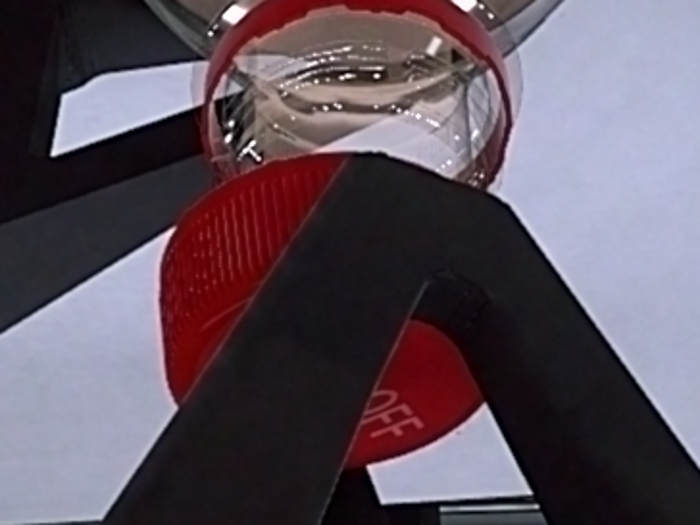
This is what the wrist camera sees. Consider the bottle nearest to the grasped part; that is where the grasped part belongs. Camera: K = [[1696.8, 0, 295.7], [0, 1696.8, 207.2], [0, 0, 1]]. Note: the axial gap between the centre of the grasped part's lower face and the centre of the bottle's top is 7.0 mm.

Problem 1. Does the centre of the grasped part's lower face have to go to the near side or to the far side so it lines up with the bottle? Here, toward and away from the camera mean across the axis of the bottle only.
Near side

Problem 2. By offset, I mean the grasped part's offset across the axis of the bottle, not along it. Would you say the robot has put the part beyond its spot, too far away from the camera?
Yes

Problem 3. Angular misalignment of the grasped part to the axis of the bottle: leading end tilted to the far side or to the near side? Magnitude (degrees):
4° to the near side

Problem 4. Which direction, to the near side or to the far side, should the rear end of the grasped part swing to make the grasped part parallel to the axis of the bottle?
Near side

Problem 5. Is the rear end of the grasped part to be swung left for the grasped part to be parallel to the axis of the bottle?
Yes
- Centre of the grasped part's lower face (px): (326,267)
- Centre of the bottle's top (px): (357,208)
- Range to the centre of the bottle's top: 15.6 cm
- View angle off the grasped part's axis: 48°
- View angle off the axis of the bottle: 42°
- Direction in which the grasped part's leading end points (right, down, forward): [-0.09, -0.72, 0.69]
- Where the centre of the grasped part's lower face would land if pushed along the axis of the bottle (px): (326,214)
